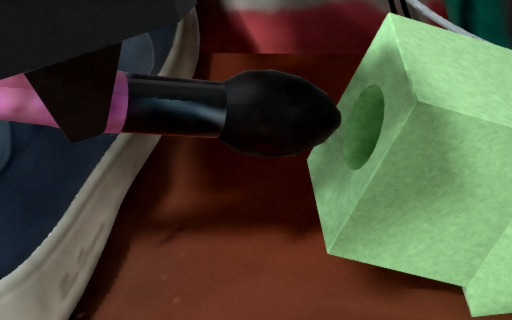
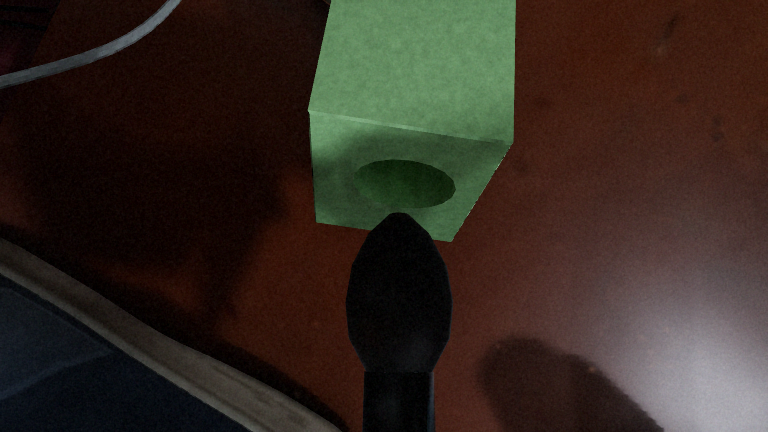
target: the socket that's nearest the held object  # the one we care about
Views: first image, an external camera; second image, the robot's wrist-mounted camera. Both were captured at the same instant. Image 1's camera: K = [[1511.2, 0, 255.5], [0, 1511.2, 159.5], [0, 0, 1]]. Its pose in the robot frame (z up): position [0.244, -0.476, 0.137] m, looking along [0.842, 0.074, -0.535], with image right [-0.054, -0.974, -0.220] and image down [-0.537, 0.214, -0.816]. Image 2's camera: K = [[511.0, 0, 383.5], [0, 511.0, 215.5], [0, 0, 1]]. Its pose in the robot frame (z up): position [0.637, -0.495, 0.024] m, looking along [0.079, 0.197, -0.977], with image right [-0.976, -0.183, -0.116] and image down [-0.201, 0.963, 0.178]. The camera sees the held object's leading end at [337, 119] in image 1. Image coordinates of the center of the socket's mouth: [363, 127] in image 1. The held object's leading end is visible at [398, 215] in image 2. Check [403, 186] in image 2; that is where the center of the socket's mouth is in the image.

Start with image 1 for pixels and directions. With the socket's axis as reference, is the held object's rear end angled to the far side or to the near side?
Near side
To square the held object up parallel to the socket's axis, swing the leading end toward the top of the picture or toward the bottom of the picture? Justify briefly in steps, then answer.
Leading end at [337, 119]
50 mm back along its center line: [184, 107]
If it were straight, that would be at [188, 78]
The difference has a component of 29.1 px toward the bottom of the picture
At about 3.35 px/mm, that's 29.1 / 3.35 = 8.7 mm
Its rear end leans asin(8.7 / 50) = 10° that way, so its leading end points toward the top of the picture
Answer: Down
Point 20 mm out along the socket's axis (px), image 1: [305, 111]
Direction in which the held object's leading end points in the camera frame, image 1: [0.94, 0.06, 0.35]
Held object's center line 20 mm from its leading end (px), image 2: [398, 291]
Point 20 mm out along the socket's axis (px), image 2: [395, 255]
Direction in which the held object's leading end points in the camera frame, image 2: [0.01, -0.96, 0.28]
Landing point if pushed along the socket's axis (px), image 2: [402, 185]
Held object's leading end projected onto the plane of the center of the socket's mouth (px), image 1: [363, 126]
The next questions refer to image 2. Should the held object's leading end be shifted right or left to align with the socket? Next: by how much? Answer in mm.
Right, 0.4 mm
